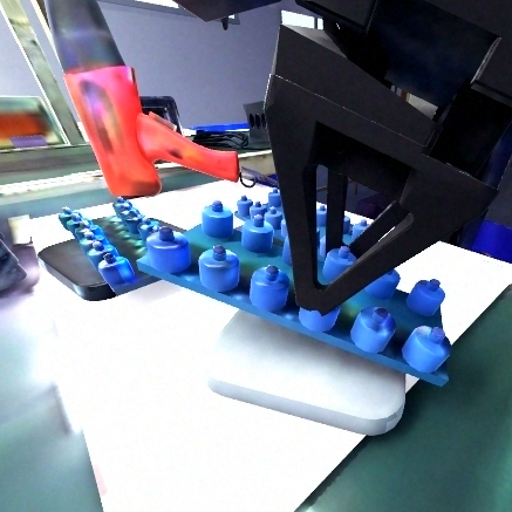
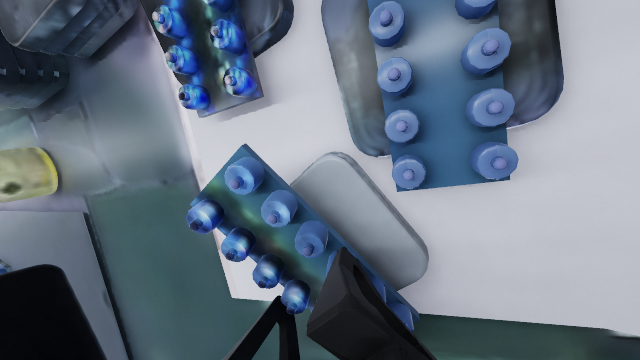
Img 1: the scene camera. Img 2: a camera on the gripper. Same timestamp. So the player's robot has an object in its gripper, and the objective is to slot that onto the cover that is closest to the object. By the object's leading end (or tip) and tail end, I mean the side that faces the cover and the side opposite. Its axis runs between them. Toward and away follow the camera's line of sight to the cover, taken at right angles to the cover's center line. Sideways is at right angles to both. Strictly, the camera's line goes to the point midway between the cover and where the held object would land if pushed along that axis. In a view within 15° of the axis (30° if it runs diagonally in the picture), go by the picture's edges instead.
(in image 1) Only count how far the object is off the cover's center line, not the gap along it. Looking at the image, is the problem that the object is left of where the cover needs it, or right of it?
It's left of it.
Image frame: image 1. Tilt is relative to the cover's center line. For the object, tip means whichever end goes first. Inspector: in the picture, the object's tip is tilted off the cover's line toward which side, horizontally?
Left
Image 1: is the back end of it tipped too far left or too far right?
right
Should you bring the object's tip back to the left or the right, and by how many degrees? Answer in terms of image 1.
The right, 12°
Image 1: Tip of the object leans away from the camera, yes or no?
Yes
